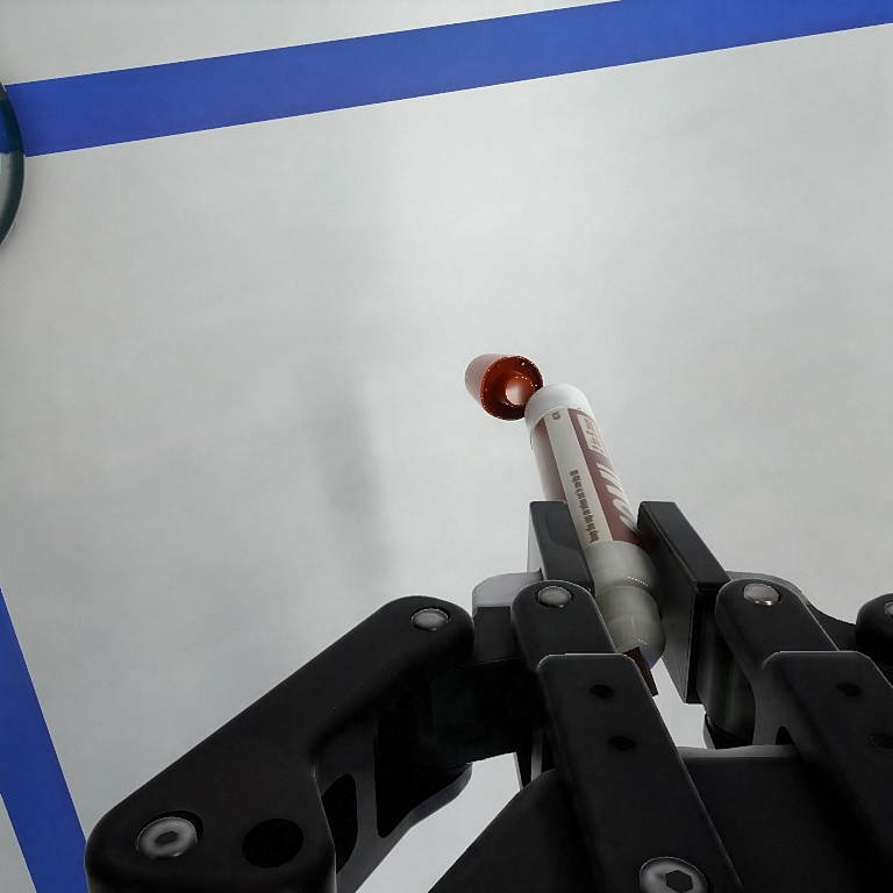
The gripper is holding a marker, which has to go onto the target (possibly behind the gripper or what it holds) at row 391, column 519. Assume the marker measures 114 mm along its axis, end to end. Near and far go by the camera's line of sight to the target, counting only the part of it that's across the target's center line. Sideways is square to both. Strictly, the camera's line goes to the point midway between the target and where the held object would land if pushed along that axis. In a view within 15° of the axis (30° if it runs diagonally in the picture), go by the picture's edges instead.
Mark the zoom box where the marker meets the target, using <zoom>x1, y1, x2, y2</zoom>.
<zoom>490, 350, 650, 510</zoom>
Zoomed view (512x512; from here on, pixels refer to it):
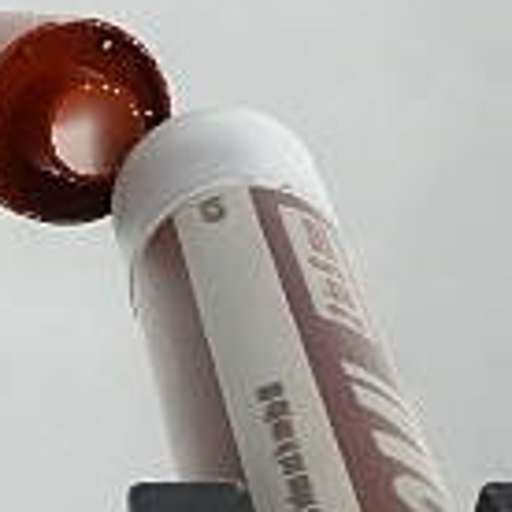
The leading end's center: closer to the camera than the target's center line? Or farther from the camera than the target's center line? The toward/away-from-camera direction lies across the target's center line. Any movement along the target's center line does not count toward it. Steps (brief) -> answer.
Leading end at [215, 202], target at [95, 131]
Gap along the axis ≈ 3.4 mm
Pushed straight on, it lands at [200, 195]
Its miss has a component of 121.6 px farther from the camera
Scale that way ≈ 10.8 px/mm
Offset = 121.6 / 10.8 = 11.3 mm
=> Farther
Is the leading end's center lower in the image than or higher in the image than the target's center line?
Lower
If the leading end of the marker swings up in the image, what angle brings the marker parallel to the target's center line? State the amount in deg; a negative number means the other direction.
-18
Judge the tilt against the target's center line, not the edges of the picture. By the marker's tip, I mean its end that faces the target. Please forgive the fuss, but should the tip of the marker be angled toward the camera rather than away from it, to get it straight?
Yes
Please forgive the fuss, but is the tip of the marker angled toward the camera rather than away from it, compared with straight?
No
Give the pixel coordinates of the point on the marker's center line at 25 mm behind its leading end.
[255, 327]
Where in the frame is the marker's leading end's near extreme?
[124, 158]
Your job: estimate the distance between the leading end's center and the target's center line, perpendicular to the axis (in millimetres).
11.4
